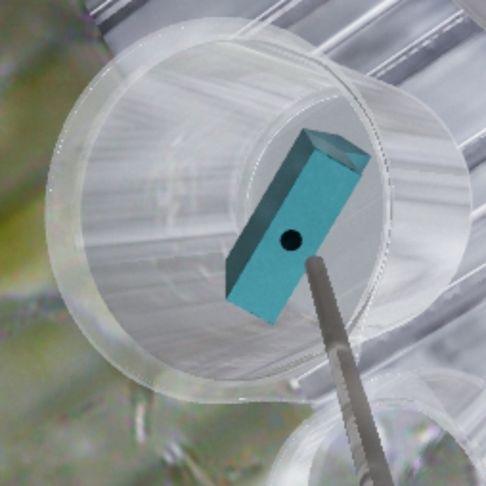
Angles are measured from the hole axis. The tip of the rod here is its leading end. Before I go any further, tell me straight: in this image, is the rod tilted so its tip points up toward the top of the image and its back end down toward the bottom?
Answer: Yes

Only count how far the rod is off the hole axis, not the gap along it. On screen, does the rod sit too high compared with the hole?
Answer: No

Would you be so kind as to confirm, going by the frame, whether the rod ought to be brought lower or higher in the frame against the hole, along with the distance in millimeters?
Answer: Higher, 3.6 mm

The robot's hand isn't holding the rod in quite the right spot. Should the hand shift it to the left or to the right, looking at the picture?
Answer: It should shift it to the left.
